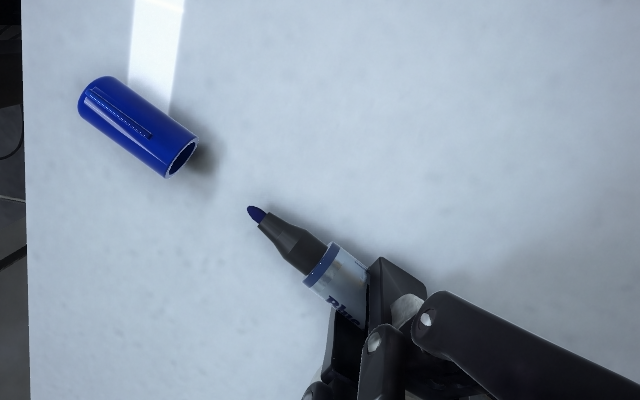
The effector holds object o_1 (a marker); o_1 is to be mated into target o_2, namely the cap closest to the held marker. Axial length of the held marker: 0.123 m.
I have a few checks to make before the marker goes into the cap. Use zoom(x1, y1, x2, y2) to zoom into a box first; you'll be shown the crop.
zoom(120, 80, 320, 280)
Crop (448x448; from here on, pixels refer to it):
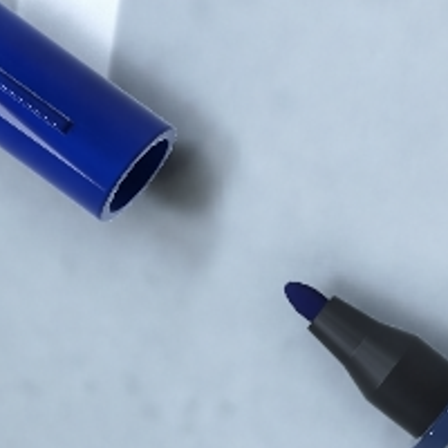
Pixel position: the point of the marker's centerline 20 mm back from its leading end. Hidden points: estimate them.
(386, 363)
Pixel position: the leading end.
(285, 284)
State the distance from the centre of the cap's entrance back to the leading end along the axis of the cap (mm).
26.8
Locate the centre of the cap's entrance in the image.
(139, 175)
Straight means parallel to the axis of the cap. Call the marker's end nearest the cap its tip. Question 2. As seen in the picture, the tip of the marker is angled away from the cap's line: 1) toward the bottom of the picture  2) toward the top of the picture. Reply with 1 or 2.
2
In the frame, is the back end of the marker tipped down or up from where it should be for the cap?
down
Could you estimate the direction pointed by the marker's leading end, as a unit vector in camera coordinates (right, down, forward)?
[-0.78, -0.62, -0.03]
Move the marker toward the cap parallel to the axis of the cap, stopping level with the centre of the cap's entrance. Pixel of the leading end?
(142, 180)
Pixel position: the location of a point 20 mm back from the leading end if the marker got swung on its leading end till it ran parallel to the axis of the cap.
(388, 359)
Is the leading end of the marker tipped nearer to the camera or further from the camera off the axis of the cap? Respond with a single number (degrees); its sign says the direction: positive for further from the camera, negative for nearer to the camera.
+4
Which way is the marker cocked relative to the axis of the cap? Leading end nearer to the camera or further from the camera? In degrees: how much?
4 deg further
